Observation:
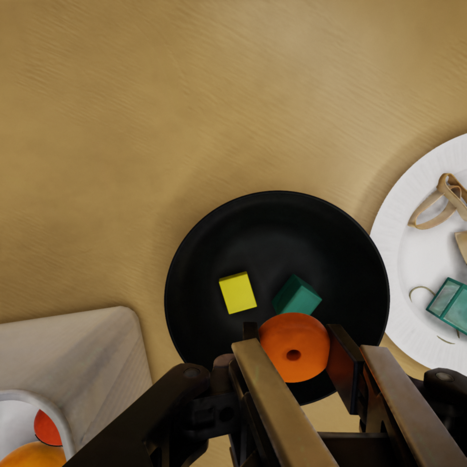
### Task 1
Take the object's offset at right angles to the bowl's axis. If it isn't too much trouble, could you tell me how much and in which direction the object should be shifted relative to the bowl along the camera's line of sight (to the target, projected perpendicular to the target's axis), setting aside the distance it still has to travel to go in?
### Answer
12.4 mm away from the camera
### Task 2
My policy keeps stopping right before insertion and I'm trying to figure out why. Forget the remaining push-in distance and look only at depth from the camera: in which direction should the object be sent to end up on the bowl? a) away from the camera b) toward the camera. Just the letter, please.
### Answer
a
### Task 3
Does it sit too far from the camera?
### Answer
No.
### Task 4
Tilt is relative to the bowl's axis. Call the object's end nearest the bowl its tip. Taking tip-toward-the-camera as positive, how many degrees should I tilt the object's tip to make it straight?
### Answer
-16 degrees
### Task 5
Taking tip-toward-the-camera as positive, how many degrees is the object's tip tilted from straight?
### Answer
16 degrees
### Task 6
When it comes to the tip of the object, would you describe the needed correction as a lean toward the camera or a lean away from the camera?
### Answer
Away
